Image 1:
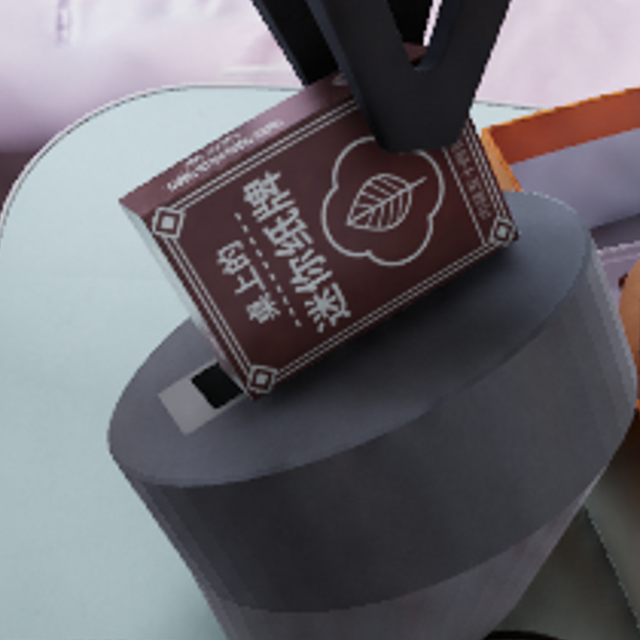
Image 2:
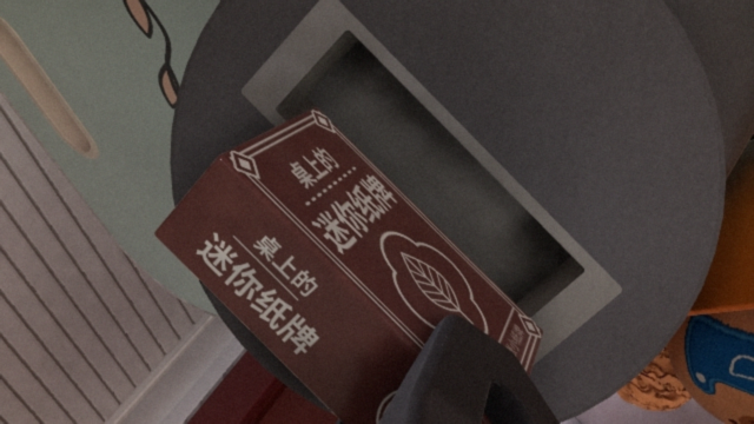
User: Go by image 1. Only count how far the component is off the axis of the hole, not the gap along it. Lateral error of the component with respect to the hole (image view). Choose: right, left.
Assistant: Right
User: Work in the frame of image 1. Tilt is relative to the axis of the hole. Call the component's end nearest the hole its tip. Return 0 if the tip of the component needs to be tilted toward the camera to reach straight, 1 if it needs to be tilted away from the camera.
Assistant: 0
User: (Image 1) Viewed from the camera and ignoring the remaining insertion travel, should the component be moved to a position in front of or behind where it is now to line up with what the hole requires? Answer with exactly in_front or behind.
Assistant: behind
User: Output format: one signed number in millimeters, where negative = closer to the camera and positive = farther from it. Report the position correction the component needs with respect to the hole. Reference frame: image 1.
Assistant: 11
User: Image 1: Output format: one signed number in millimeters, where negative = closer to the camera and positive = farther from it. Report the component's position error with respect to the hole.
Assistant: -11
